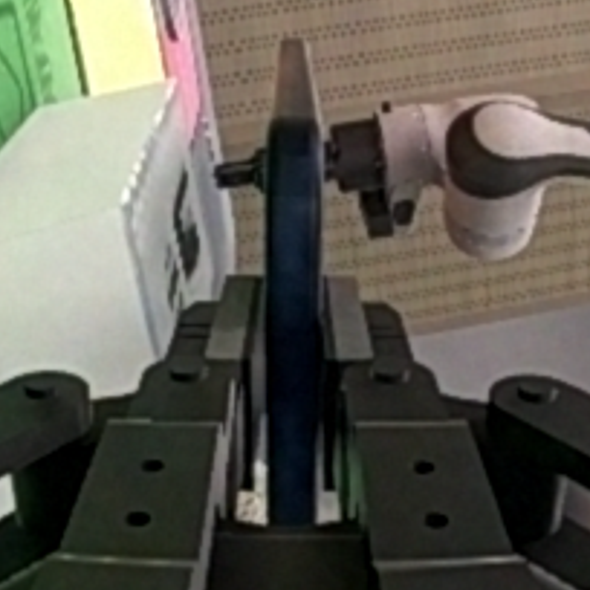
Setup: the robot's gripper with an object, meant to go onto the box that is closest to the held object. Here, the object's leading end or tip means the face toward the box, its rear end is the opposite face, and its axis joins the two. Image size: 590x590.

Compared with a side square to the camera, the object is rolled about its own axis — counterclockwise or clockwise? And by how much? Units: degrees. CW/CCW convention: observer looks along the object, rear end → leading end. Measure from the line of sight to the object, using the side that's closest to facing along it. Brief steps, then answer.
Across its leading end, its midline runs from (274, 381) to (275, 64)
Square to the camera, that would run from (273, 397) to (275, 66)
So it's rolled about 18° counterclockwise
Answer: counterclockwise, 18°

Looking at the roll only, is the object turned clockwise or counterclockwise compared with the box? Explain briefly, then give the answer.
Across its leading end, its midline runs from (274, 381) to (275, 64)
Matched to the box, that would run from (274, 379) to (274, 65)
So it's rolled about 2° clockwise
Answer: clockwise

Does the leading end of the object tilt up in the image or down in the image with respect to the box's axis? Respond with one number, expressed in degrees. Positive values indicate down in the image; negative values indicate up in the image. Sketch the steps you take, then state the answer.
Leading end at (274, 232)
10 mm back along its center line: (314, 232)
If it were straight, that would be at (313, 225)
The difference has a component of 6.7 px down in the image
At about 4.01 px/mm, that's 6.7 / 4.01 = 1.7 mm
Its rear end leans asin(1.7 / 10) = 10° that way, so its leading end points up in the image
Answer: -10
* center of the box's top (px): (183, 246)
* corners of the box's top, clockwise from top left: (177, 75), (213, 271), (197, 512), (123, 198)
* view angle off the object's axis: 89°
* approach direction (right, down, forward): [-0.99, 0.16, -0.03]
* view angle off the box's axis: 83°
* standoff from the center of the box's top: 22.5 mm
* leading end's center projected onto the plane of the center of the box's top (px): (185, 246)
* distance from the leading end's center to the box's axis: 5.4 mm
